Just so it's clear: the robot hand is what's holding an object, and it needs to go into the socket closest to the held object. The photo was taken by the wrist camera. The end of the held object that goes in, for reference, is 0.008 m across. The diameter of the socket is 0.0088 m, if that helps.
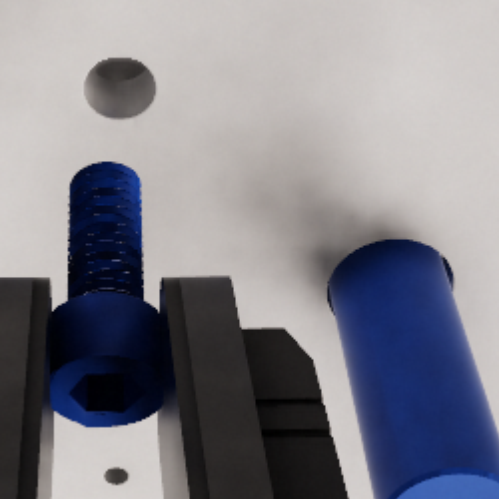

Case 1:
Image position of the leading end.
(105, 184)

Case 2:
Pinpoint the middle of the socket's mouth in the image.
(119, 89)

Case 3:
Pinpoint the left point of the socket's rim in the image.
(83, 89)

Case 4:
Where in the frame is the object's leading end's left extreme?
(69, 185)

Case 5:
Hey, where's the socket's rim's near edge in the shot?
(119, 58)

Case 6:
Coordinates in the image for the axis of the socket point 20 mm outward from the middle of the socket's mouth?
(121, 181)

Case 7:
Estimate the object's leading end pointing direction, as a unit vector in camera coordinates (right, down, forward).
[0.01, -0.72, 0.70]

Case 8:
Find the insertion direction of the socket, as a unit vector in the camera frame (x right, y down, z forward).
[0.01, -0.56, 0.83]

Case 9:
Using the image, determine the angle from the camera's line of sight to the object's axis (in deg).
47°

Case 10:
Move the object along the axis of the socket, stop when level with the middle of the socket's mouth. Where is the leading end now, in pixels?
(104, 89)

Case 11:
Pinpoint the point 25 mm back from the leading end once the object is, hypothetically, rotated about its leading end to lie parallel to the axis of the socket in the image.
(105, 332)

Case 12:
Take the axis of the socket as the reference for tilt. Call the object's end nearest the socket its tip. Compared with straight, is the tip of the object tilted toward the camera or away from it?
The tip is tilted 11° toward the camera.

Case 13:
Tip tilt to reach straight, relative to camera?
11° away from the camera.

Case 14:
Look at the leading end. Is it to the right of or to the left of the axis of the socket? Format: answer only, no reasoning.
left

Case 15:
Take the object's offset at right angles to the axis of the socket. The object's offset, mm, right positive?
-1.9 mm

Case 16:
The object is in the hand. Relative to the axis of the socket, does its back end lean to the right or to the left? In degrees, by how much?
0°

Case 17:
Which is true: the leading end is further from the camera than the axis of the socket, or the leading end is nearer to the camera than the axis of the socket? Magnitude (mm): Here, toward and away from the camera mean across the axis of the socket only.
0.0 mm
